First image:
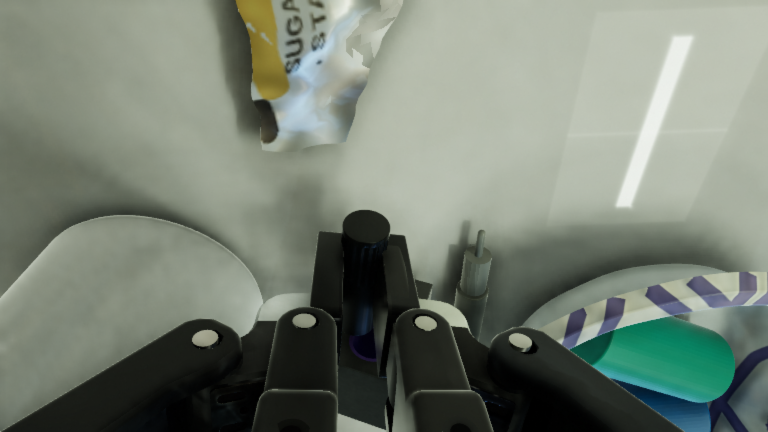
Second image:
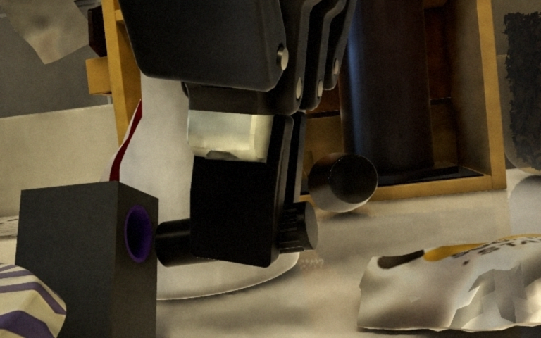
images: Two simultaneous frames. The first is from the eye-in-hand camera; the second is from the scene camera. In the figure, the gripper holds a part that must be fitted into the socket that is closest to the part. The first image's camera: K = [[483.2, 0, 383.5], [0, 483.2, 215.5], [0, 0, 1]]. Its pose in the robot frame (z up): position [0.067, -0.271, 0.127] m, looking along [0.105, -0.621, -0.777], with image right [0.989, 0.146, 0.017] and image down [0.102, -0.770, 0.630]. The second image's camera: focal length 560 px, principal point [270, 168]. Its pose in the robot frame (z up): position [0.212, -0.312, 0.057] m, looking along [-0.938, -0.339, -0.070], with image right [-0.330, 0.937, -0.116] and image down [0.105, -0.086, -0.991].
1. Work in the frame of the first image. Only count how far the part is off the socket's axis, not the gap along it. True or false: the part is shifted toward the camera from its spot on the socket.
False

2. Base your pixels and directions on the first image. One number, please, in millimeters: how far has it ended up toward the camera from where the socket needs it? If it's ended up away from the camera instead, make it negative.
-4.6 mm

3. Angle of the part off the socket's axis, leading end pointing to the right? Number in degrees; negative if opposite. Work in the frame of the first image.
-3.3

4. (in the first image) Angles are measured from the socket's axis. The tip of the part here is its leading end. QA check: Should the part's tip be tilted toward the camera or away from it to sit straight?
The tip should be tilted 3.9° toward the camera.
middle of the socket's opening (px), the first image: [373, 340]
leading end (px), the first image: [355, 319]
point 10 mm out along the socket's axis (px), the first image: [374, 320]
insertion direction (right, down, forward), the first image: [-0.05, 0.78, 0.63]
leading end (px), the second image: [165, 244]
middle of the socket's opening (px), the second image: [138, 233]
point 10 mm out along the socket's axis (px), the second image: [173, 230]
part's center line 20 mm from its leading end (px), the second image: [232, 235]
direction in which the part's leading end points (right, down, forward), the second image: [-0.94, 0.16, 0.30]
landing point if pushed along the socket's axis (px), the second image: [150, 245]
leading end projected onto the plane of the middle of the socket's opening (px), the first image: [355, 328]

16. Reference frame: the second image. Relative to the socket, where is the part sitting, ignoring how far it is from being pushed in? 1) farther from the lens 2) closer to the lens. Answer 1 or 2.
1

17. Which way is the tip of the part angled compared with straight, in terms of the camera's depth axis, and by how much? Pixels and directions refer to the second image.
Away from the camera, 3.9°

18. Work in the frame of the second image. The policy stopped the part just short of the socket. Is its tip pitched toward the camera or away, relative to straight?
Its tip is pitched away from the camera.
